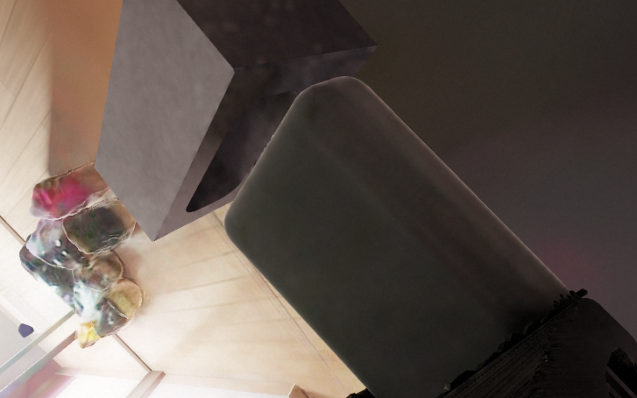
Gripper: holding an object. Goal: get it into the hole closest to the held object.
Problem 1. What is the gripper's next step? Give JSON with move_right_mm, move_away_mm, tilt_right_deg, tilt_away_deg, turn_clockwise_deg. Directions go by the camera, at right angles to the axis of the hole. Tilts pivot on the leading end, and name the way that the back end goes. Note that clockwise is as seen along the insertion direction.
{"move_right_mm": -10.5, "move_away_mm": 31.0, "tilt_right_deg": -4, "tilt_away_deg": 0, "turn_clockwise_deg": -1}

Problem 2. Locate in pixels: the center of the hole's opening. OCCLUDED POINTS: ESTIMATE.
(237, 158)

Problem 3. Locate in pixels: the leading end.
(272, 152)

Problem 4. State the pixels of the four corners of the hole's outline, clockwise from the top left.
(242, 103), (305, 86), (234, 192), (180, 218)

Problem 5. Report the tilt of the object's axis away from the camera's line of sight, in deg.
74 deg

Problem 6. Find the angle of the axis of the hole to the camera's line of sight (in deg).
72 deg

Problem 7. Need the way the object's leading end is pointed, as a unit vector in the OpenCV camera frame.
[-0.69, -0.73, 0.06]

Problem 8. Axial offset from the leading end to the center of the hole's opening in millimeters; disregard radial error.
15.6 mm

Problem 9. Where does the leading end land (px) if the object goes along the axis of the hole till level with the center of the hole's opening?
(240, 113)
